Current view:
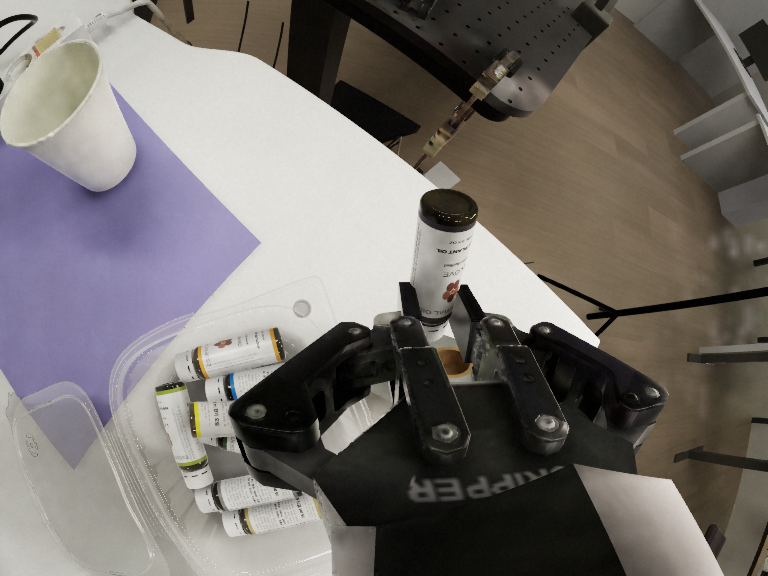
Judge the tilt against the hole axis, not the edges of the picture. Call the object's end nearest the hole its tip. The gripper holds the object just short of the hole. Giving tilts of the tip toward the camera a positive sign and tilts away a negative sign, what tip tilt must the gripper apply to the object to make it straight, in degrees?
+18°

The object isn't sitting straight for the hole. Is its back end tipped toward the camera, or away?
Toward

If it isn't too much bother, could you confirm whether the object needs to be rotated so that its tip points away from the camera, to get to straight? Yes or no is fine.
No

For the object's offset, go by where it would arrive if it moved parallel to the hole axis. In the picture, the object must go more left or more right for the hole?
More right

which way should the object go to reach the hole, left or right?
right

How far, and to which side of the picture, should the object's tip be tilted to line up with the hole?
7° to the right

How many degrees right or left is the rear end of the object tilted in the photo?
7° right.

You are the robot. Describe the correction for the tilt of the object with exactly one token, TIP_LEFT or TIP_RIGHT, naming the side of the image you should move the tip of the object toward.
TIP_RIGHT

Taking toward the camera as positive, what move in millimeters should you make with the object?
-5.4 mm
